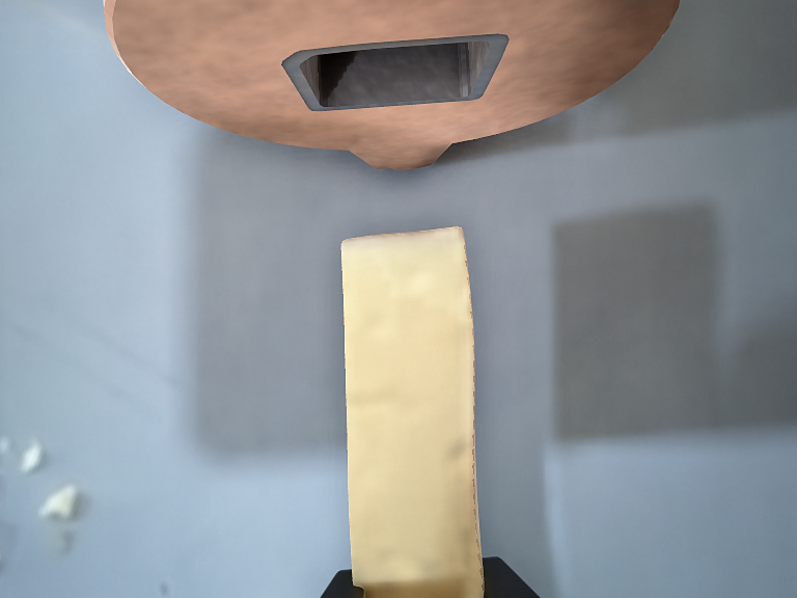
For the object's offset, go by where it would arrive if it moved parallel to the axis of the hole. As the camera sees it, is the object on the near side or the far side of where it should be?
the far side

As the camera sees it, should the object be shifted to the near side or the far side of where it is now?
the near side
